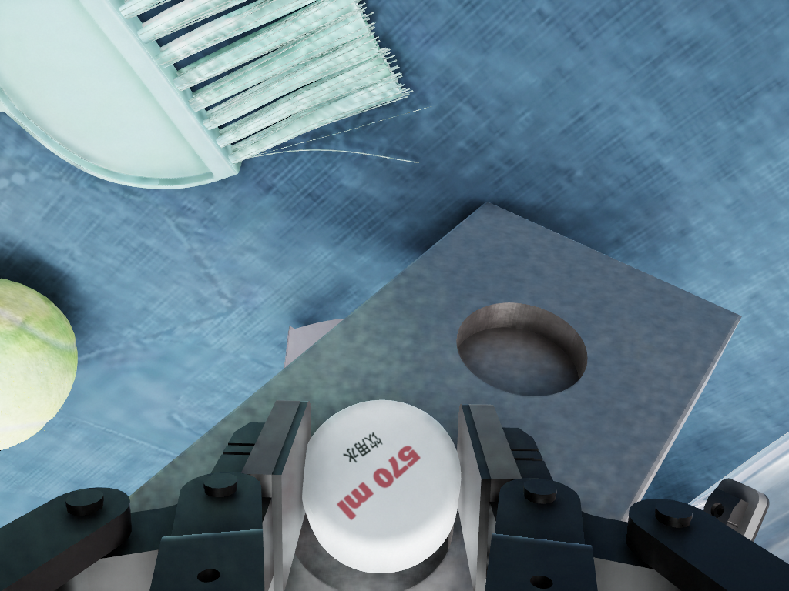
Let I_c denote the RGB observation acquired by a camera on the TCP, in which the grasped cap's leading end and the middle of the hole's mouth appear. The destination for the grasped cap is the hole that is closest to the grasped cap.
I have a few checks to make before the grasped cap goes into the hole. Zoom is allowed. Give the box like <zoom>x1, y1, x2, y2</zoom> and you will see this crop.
<zoom>210, 261, 540, 591</zoom>
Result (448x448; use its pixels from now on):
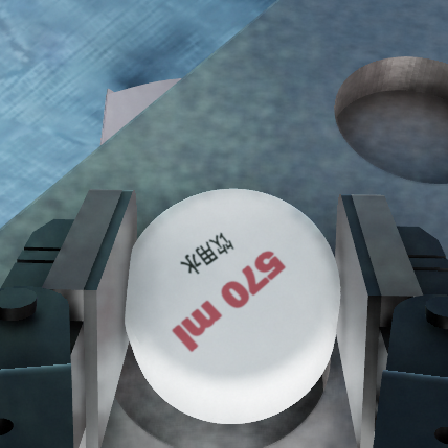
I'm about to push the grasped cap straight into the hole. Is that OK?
Not yet. Swing the grasped cap's rear end 5 deg right and 13 deg away from the camera, pivoting on its leading end. Shift the grasped cap 2.2 mm left. Then slide it straight in.
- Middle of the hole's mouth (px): (218, 347)
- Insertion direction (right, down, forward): [-0.07, 0.74, 0.66]
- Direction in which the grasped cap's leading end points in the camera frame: [0.03, 0.58, 0.81]
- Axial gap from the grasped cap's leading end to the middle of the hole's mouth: 5.7 mm
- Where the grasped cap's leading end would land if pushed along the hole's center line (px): (231, 343)
